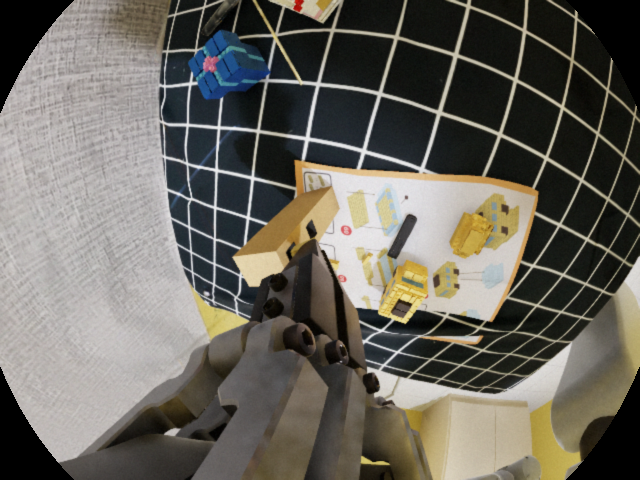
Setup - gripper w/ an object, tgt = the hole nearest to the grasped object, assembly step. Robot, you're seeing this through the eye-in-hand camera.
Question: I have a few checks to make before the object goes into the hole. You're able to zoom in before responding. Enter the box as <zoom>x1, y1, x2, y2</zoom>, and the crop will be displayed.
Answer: <zoom>250, 230, 350, 330</zoom>
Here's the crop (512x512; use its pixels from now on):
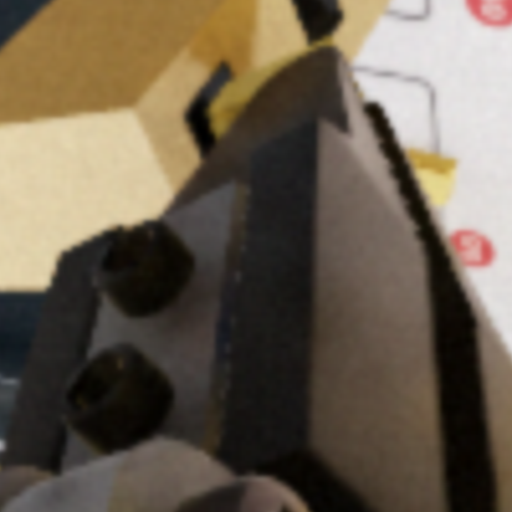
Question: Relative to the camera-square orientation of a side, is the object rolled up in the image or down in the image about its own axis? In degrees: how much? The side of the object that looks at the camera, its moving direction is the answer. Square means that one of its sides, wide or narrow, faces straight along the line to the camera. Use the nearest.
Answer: 19.3° down
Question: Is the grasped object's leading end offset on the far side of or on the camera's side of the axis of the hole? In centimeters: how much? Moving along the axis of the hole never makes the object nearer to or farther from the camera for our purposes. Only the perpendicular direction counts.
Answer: 0.31 cm to the camera's side
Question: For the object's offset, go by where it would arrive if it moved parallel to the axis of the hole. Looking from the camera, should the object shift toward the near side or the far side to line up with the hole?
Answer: Far side
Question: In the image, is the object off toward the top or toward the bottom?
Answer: Bottom
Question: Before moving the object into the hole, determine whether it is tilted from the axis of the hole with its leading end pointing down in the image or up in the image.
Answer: Down
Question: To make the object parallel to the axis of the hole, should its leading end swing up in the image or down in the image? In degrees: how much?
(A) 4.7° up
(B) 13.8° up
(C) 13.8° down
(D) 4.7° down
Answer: B
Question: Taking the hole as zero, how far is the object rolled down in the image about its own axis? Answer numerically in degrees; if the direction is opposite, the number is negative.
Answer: -3.4
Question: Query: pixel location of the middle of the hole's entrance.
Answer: (223, 127)
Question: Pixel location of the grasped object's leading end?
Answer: (235, 134)
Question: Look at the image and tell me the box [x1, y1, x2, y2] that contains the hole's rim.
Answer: [184, 63, 258, 194]
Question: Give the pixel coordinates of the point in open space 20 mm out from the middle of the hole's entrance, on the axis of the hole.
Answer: (412, 105)
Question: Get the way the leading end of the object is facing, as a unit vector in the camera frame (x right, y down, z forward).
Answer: [-0.85, 0.36, 0.37]
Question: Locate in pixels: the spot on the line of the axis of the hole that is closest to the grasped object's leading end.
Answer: (251, 124)
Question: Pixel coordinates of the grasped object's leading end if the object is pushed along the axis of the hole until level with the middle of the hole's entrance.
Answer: (206, 137)
